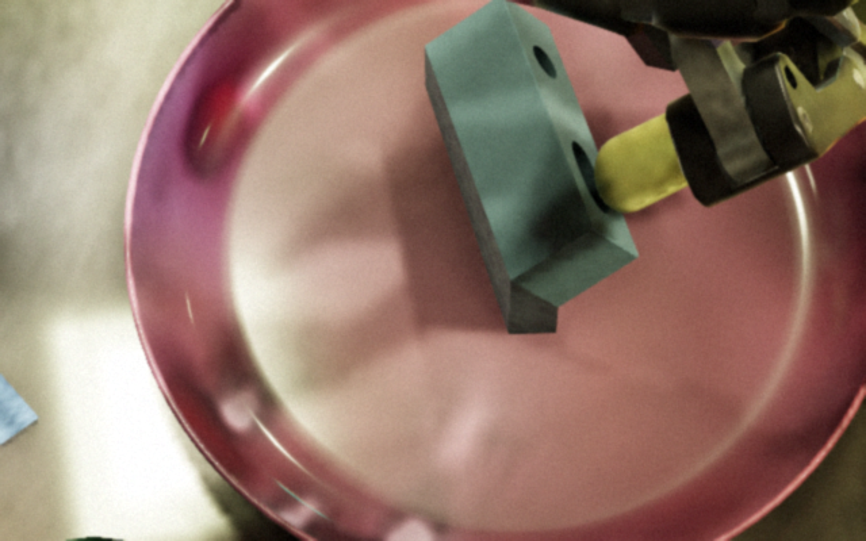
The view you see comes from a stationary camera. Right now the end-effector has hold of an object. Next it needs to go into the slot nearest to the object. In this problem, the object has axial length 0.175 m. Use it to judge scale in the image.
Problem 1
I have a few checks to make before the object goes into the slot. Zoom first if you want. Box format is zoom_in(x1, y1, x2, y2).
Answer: zoom_in(510, 100, 690, 280)
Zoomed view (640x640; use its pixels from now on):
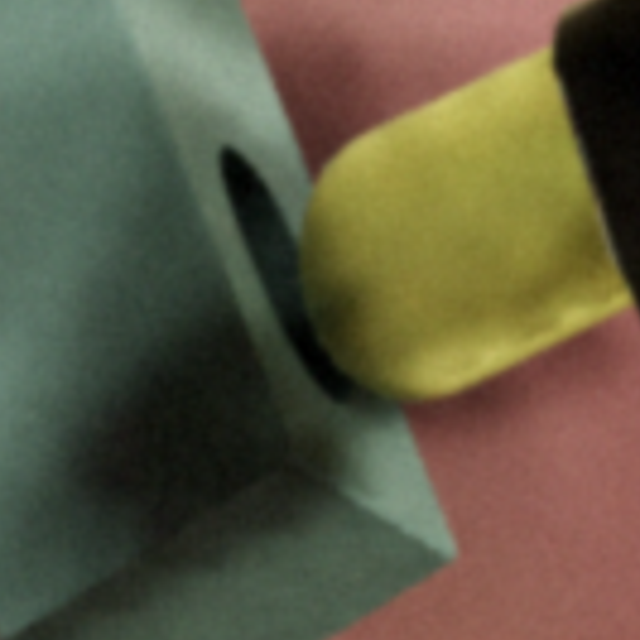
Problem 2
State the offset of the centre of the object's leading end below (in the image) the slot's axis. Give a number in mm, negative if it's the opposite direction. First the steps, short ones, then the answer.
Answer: Leading end at (309, 311), slot at (284, 274)
Gap along the axis ≈ 0.7 mm
Pushed straight in, it lands at (301, 316)
Its miss has a component of 44.9 px toward the bottom of the picture
Scale that way ≈ 14.77 px/mm
Offset = 44.9 / 14.77 = 3.0 mm
So: 3.0
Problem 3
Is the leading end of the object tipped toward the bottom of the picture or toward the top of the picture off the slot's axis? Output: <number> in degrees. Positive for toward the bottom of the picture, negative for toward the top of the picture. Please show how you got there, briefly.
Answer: Leading end at (309, 311)
10 mm back along its center line: (437, 249)
If it were straight, that would be at (429, 235)
The difference has a component of 16.8 px toward the bottom of the picture
At about 14.86 px/mm, that's 16.8 / 14.86 = 1.1 mm
Its rear end leans asin(1.1 / 10) = 6° that way, so its leading end points toward the top of the picture
So: -6
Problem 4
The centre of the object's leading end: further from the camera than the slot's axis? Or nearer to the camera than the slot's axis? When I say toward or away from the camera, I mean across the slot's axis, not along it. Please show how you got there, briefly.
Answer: Leading end at (309, 311), slot at (284, 274)
Gap along the axis ≈ 0.7 mm
Pushed straight in, it lands at (301, 316)
Its miss has a component of 8.5 px nearer to the camera
Scale that way ≈ 4.5 px/mm
Offset = 8.5 / 4.5 = 1.9 mm
So: nearer
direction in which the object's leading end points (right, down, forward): [-0.84, 0.40, 0.37]
